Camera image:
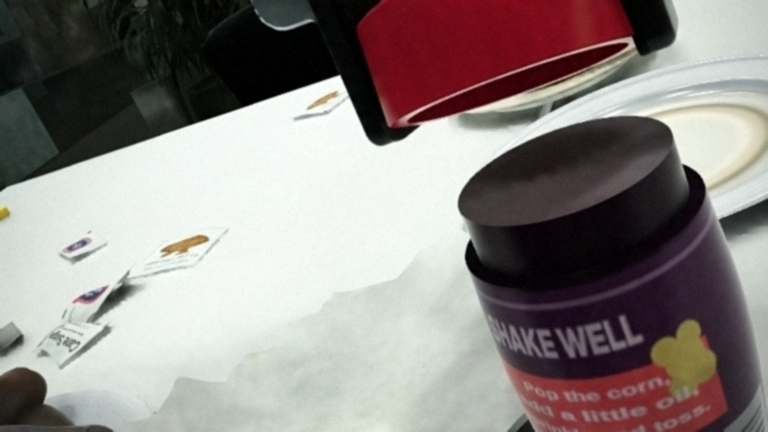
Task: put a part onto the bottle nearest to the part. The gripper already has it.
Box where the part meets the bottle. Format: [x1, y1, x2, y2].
[338, 0, 768, 430]
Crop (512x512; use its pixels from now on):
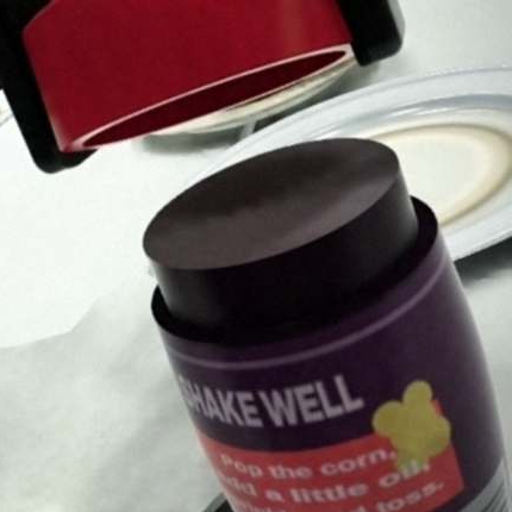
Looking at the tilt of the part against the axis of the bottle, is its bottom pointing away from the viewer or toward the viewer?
toward
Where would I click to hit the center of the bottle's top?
[265, 199]
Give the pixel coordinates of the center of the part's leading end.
[211, 101]
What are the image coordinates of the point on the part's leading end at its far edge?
[215, 113]
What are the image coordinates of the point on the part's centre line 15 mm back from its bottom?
[181, 9]
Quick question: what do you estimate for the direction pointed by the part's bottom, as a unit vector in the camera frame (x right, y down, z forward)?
[0.32, 0.95, 0.00]
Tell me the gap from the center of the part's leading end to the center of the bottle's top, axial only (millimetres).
17.9 mm
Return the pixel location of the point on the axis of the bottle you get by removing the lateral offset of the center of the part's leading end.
[228, 97]
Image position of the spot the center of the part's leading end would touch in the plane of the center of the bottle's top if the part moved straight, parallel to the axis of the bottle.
[248, 201]
